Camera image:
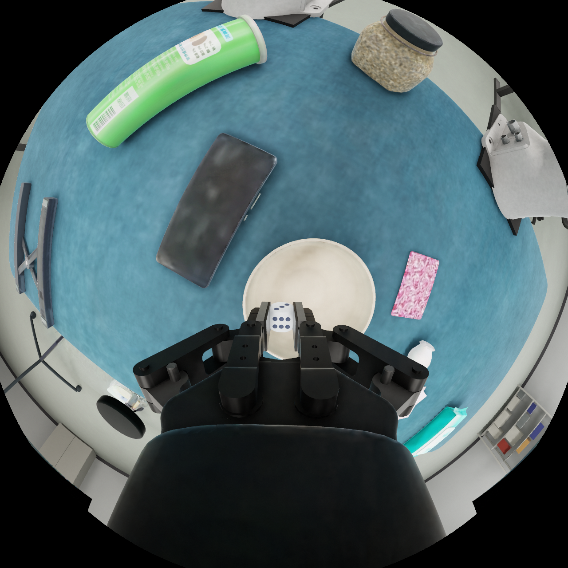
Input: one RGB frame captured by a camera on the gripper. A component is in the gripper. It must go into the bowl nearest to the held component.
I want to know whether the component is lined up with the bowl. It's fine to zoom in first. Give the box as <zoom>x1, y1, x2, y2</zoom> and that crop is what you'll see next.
<zoom>150, 150, 450, 450</zoom>
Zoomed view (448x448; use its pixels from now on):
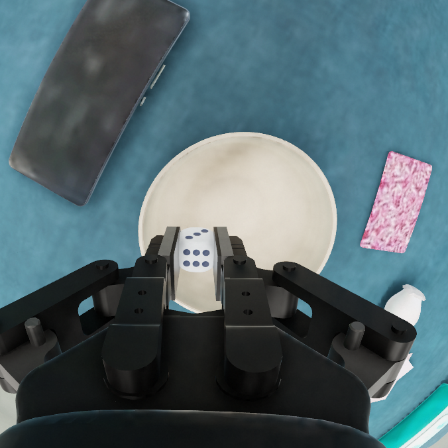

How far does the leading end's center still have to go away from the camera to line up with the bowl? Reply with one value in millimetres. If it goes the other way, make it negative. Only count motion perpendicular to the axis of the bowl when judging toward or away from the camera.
6.0

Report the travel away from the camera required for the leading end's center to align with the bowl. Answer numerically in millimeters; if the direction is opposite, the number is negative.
6.0

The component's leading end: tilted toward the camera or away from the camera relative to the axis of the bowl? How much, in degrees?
Toward, 5°
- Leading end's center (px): (196,240)
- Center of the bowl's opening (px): (242,237)
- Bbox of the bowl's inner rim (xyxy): [143, 137, 333, 316]
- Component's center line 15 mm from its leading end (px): (196,255)
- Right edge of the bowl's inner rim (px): (333,214)
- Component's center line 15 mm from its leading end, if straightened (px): (197,253)
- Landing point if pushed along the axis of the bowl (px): (196,238)
